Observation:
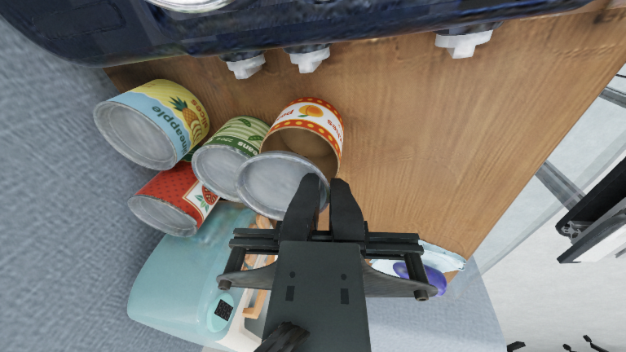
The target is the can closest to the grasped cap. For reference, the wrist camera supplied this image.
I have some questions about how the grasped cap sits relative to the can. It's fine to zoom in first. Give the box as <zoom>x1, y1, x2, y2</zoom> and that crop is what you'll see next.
<zoom>230, 80, 410, 260</zoom>
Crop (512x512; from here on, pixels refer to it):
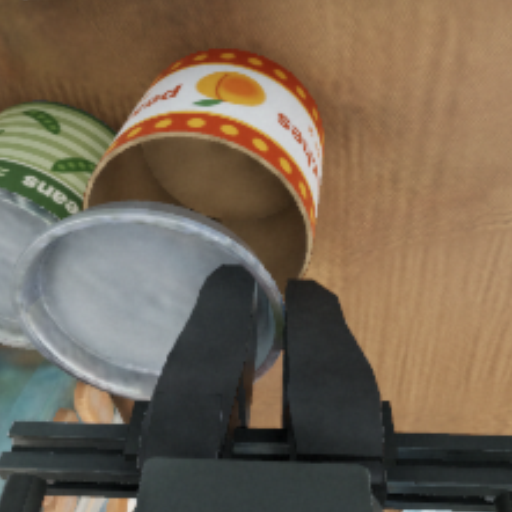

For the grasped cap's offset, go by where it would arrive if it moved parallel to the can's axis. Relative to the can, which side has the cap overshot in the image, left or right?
Left

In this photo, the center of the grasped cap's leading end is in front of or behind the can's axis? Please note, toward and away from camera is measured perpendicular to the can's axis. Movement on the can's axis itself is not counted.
behind

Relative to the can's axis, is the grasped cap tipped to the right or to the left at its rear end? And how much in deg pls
right, 5.0°

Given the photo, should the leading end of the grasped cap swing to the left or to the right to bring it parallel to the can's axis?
right

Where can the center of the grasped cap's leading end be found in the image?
x=155, y=297

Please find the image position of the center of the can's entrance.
x=195, y=236

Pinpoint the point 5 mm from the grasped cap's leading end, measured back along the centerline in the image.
x=151, y=311

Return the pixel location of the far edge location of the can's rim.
x=168, y=306

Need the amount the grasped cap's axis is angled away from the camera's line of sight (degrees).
46.7°

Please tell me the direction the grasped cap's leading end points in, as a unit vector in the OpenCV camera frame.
[0.09, -0.68, 0.73]

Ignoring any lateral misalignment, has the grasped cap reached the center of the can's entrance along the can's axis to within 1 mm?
no

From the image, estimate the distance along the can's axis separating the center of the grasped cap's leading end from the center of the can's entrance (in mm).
24.2 mm

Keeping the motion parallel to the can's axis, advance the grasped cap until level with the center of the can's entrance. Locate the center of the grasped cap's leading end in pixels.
x=178, y=238

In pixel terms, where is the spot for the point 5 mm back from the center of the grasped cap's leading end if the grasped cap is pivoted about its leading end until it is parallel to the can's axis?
x=149, y=311
